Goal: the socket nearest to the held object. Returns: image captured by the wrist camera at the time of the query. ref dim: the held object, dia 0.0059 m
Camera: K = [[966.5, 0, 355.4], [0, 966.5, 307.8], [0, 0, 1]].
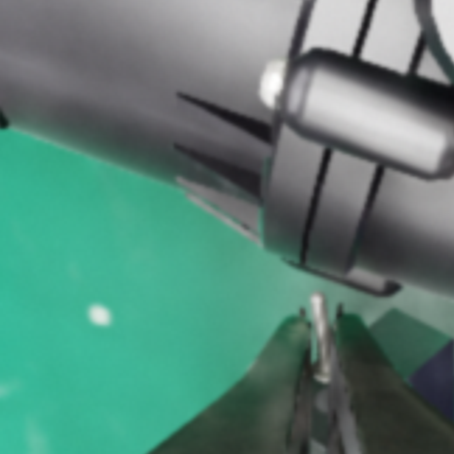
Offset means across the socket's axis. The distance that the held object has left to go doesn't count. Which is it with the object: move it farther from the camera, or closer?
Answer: Move it closer to the camera, 4.0 mm.
